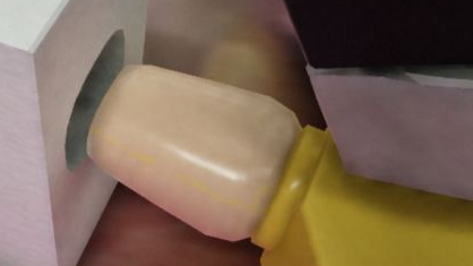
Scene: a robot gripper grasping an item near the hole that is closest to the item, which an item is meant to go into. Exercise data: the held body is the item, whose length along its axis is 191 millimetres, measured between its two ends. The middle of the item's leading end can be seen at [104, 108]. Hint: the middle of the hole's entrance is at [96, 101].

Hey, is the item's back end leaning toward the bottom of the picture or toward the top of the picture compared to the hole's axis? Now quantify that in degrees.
4° down
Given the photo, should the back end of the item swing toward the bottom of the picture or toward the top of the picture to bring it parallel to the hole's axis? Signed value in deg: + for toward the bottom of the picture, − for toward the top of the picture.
-4
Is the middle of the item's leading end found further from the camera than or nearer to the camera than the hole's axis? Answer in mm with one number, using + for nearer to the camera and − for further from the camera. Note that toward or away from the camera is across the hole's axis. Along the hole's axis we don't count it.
-5
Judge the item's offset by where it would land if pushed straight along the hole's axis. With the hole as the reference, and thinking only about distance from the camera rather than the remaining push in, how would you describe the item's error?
Further from the camera than the target
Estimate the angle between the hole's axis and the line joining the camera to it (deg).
76
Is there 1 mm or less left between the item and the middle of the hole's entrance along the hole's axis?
Yes
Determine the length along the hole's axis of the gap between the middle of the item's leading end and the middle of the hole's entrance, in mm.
1
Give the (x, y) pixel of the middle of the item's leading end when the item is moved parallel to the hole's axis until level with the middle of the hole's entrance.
[100, 107]
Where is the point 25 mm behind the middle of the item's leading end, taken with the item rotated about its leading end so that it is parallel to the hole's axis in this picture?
[225, 151]
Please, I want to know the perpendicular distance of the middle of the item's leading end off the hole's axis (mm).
5
